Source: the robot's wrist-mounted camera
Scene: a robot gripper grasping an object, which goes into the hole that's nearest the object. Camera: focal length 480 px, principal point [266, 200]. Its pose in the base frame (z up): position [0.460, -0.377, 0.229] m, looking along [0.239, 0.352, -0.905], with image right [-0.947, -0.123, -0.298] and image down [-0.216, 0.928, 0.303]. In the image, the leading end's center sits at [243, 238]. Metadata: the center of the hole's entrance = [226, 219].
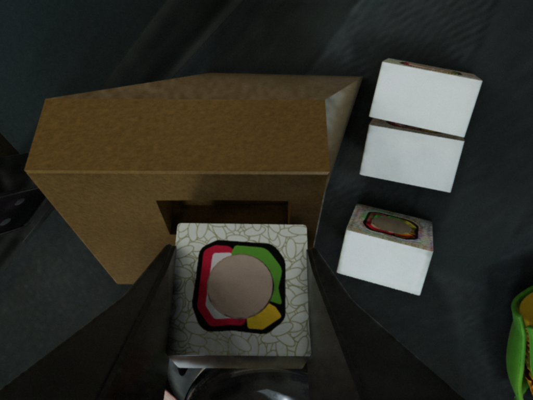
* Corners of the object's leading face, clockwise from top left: [177, 222], [306, 224], [300, 251], [186, 250]
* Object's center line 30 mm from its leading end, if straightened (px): [239, 338]
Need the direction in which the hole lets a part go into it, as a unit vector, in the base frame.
[0.30, -0.64, -0.71]
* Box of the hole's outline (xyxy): [155, 199, 291, 235]
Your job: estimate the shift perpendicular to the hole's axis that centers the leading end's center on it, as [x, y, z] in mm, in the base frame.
[4.7, -0.9, 2.8]
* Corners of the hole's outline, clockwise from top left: [155, 199], [291, 200], [288, 235], [170, 235]
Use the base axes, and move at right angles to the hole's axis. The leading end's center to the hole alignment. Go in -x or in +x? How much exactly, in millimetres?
+x, 5 mm
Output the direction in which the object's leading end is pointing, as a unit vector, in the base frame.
[0.30, -0.66, -0.69]
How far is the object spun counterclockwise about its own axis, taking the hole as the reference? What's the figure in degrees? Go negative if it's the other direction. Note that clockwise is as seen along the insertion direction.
-1
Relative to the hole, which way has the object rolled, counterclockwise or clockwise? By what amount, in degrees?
Clockwise, 1°
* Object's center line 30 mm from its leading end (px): [240, 338]
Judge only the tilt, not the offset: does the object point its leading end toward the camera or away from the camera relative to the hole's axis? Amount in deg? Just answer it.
Toward, 2°
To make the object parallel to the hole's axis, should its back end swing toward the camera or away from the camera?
Toward
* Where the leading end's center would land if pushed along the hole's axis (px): [243, 222]
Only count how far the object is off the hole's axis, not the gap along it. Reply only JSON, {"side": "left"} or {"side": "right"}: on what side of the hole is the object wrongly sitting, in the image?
{"side": "right"}
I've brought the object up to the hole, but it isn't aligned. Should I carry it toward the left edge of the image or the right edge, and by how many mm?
The left edge, 5 mm
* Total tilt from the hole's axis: 2°
